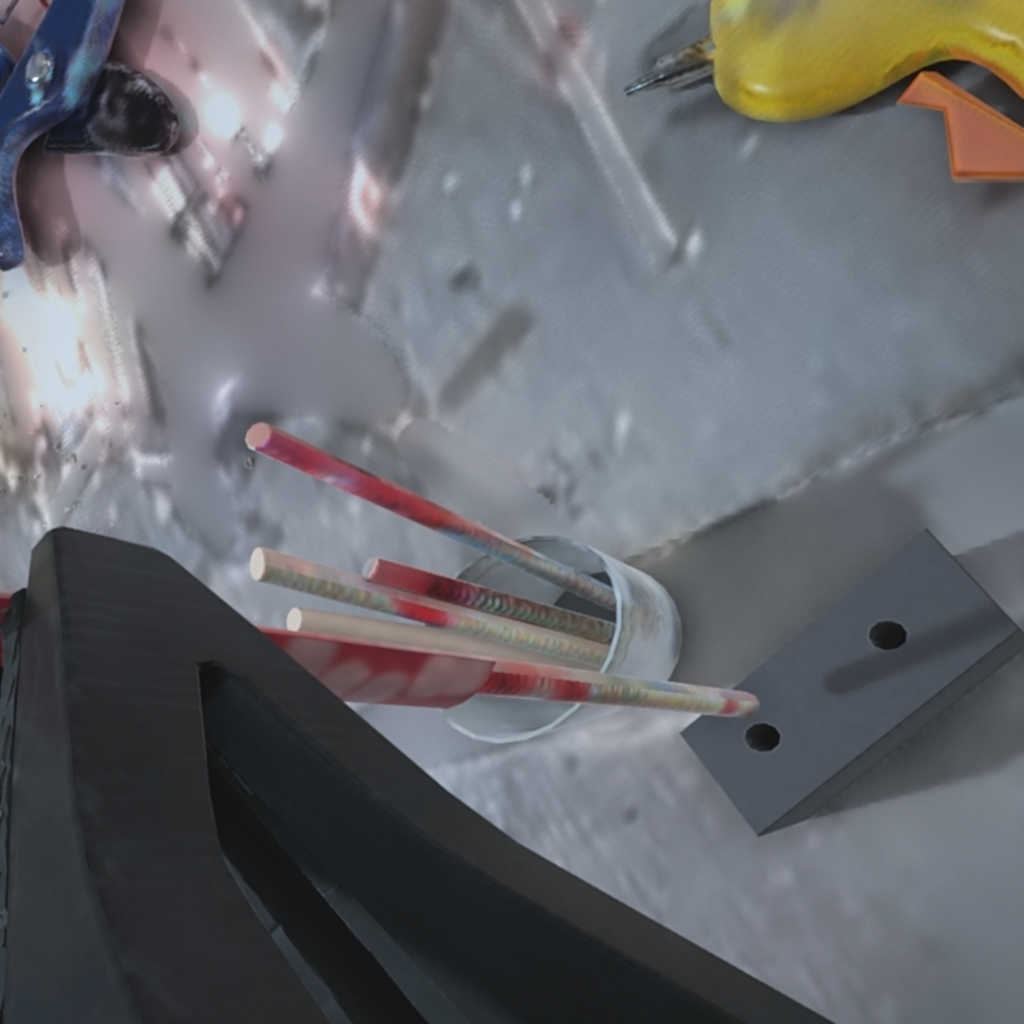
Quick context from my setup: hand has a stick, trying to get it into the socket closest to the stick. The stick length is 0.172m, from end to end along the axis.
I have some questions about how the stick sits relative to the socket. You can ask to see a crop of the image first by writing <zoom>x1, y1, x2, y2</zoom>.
<zoom>650, 630, 800, 780</zoom>
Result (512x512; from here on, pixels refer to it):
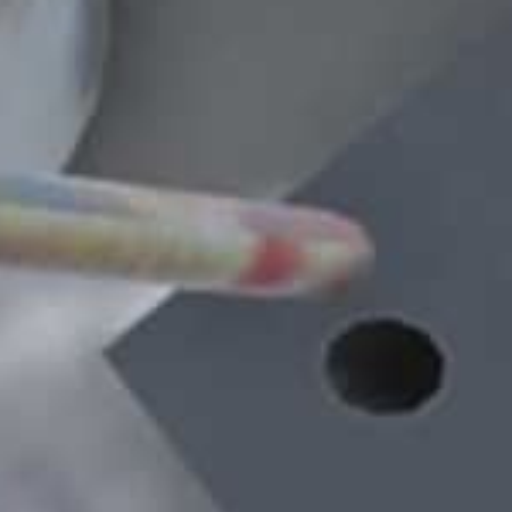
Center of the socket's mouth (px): [384, 366]
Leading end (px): [325, 256]
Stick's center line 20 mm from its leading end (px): [168, 239]
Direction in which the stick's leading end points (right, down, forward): [0.53, 0.17, 0.83]
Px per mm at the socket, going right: 18.4
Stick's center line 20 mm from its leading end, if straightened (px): [216, 251]
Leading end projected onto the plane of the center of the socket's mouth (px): [392, 259]
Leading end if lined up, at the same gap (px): [316, 370]

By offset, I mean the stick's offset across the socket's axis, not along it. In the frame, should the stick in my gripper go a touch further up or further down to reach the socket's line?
down

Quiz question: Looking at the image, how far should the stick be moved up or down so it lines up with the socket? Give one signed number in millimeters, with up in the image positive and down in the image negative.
-6 mm

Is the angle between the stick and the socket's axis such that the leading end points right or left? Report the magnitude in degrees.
7 deg right

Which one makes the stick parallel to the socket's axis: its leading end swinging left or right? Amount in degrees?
7 deg left

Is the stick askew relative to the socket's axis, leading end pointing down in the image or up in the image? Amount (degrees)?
2 deg down

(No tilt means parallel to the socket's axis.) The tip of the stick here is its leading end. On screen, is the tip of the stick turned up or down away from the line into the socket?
down
